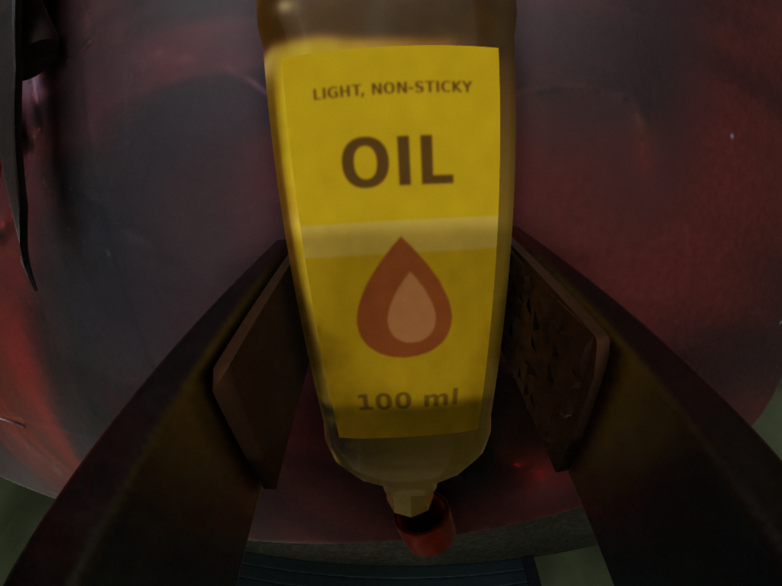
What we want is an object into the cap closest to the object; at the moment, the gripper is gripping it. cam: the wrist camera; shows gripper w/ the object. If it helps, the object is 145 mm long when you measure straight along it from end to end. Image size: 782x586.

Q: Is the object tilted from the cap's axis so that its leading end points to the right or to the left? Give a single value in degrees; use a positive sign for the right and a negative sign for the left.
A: -10

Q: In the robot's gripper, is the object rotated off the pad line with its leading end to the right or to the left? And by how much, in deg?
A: 0°

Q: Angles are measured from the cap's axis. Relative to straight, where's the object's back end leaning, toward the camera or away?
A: It's leaning toward the camera.

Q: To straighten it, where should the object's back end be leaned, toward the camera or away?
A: It should be leaned away from the camera.

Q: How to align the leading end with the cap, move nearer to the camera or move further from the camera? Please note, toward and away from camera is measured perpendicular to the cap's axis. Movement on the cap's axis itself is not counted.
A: nearer

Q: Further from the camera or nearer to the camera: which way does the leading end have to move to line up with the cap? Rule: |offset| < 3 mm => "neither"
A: neither
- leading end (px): (410, 498)
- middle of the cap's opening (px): (420, 511)
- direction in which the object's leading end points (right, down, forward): [0.05, 0.88, 0.46]
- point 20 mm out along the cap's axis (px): (408, 480)
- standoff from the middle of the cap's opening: 8 mm
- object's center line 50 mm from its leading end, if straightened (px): (369, 391)
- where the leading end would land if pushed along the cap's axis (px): (414, 509)
